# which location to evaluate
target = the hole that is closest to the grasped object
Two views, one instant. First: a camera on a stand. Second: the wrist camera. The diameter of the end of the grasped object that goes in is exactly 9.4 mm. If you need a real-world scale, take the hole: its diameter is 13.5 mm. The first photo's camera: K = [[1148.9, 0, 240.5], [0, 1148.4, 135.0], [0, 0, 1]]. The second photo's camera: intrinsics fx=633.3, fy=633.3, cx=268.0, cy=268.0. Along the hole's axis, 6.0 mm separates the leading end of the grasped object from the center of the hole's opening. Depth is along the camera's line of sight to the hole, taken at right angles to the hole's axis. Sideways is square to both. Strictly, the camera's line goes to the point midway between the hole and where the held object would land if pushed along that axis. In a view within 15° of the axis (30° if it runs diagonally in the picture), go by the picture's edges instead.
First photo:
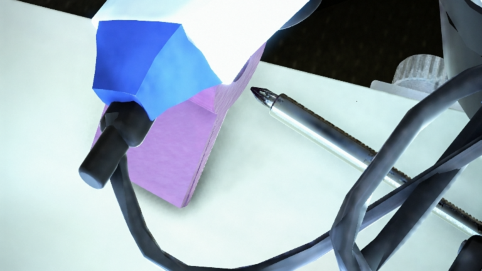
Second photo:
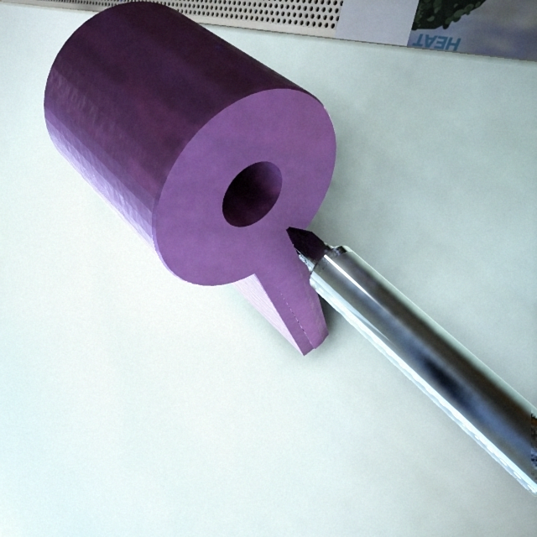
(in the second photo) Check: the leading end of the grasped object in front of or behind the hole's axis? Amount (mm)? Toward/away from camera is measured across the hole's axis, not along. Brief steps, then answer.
The second photo: leading end at (288, 229), hole at (253, 195)
The first photo: leading end at (251, 87), hole at (242, 65)
Let g be the gap along the axis, d the offset away from the second photo's camera, and s the offset downward in the second photo
s ≈ 0.7 mm
In the second photo it looks 8.9 mm out along the axis: 0.77 g + 0.64 d = 8.9
In the first photo it looks 5.8 mm across the axis (down is positive): 0.8 d + 0.61 s = 5.8
Solving: g = 6.0 mm, d = 6.7 mm
Answer: 6.7 mm behind
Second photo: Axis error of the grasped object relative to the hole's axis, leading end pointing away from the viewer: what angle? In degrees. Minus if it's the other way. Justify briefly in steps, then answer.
If it were straight, the grasped object would be seen about 55° from end-on
It's seen about 59° from end-on
Its back end leans 59 - 55 = 4° away from the viewer, so its leading end points toward the viewer
Answer: -4
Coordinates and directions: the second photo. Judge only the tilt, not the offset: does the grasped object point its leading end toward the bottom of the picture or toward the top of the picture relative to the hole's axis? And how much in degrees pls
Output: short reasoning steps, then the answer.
Leading end at (288, 229)
30 mm back along its center line: (407, 336)
If it were straight, that would be at (407, 328)
The difference has a component of 6.3 px toward the bottom of the picture
At about 6.32 px/mm, that's 6.3 / 6.32 = 1.0 mm
Its back end leans asin(1.0 / 30) = 2° that way, so its leading end points toward the top of the picture
Answer: 2° up
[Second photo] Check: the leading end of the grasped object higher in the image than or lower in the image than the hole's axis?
Lower
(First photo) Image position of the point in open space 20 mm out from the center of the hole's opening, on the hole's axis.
(289, 89)
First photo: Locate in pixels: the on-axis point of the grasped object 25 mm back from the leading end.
(307, 123)
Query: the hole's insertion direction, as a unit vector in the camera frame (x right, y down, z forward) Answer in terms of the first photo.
[-0.86, -0.45, 0.24]
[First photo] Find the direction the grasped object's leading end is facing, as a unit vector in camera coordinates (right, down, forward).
[-0.82, -0.53, 0.22]
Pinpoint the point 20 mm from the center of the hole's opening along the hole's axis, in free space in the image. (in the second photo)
(326, 255)
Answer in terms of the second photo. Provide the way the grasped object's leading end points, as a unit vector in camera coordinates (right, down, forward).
[-0.62, -0.60, 0.50]
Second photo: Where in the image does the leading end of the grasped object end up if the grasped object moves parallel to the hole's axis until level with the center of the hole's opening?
(268, 212)
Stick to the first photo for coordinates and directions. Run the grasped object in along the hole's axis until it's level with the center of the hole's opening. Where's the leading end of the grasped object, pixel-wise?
(237, 80)
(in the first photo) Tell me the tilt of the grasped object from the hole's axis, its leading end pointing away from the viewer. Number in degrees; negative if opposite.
-1
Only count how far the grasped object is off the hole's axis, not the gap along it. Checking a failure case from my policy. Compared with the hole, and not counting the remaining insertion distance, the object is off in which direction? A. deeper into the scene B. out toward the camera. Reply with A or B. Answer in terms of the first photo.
A
